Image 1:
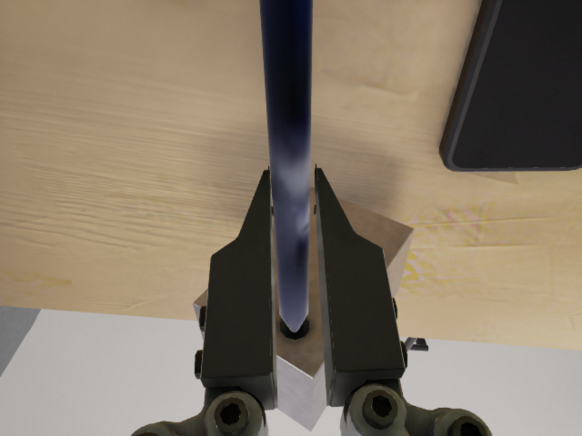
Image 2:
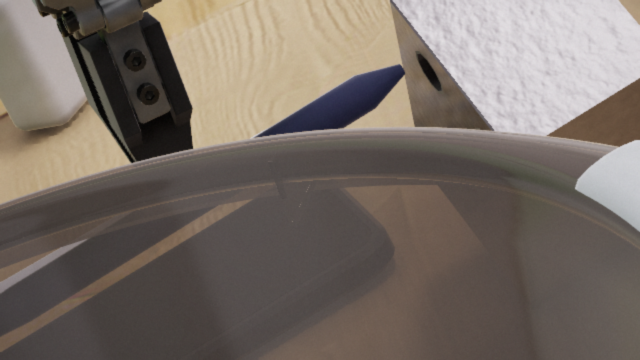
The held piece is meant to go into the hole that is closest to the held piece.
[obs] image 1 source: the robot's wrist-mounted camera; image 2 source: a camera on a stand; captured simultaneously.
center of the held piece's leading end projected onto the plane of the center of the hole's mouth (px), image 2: [422, 56]
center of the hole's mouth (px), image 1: [294, 326]
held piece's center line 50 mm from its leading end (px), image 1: [292, 239]
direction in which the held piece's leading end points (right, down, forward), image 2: [0.84, -0.52, 0.15]
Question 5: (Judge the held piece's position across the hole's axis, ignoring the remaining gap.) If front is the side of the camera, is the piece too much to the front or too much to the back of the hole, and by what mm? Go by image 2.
Too much to the front, 2.6 mm.
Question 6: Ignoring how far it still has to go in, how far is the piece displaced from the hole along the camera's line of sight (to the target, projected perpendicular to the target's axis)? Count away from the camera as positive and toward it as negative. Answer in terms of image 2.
-2.6 mm
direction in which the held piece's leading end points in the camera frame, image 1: [0.02, 0.73, 0.68]
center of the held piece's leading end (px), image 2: [402, 68]
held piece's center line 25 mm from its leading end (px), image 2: [327, 115]
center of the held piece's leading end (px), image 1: [294, 328]
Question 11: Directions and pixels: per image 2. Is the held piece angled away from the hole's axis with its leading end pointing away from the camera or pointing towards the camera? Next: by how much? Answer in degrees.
0.0°
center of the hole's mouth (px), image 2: [429, 72]
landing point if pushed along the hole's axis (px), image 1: [294, 337]
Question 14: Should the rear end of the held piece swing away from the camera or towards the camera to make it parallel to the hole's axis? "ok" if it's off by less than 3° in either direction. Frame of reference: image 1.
ok
